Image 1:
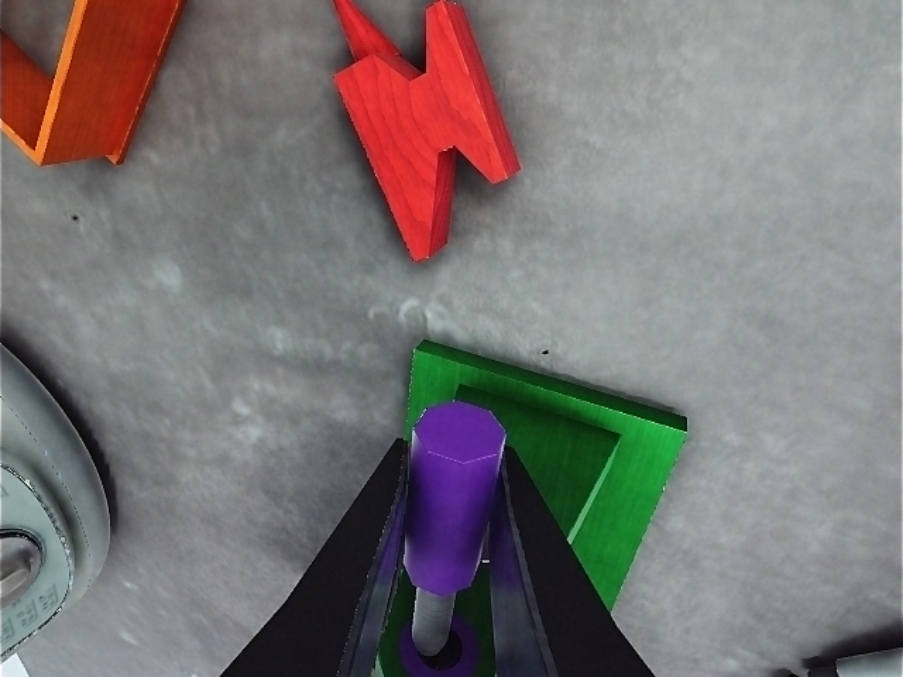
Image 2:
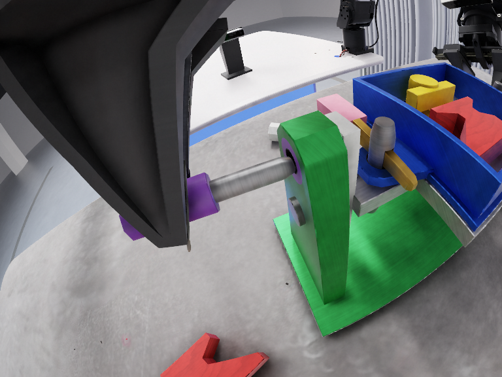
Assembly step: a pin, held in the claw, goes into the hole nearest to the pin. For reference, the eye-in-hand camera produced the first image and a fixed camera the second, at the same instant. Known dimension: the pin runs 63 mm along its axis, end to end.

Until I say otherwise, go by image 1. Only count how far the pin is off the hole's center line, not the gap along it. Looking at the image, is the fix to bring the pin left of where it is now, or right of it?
The fix is to bring it right.
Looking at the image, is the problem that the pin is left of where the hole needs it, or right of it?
It's left of it.
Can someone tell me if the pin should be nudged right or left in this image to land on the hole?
It should be nudged right.
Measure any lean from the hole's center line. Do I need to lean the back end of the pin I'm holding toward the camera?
No.
